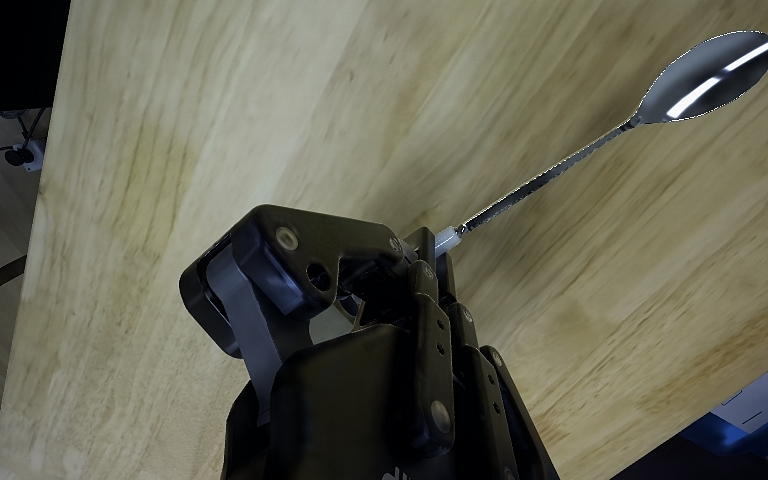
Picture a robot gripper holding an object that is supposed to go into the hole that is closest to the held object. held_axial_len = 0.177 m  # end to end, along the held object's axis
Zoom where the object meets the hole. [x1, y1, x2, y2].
[300, 260, 400, 360]
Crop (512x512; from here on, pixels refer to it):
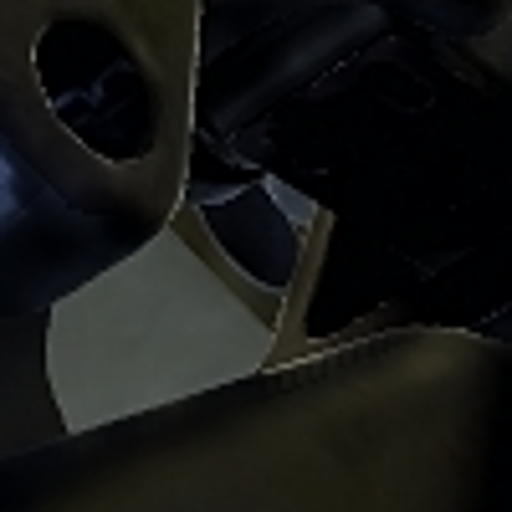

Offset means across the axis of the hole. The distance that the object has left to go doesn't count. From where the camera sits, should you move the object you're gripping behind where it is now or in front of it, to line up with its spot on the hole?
In front

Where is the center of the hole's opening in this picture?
[250, 224]

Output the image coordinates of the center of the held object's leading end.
[278, 196]

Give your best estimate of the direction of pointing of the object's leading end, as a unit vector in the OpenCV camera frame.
[-0.78, 0.53, 0.34]

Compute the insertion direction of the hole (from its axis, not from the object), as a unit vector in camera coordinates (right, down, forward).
[-0.73, 0.60, 0.32]

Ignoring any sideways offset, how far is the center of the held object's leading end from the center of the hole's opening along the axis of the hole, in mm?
1.3 mm

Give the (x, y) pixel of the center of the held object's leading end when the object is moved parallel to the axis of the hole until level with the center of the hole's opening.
[269, 203]
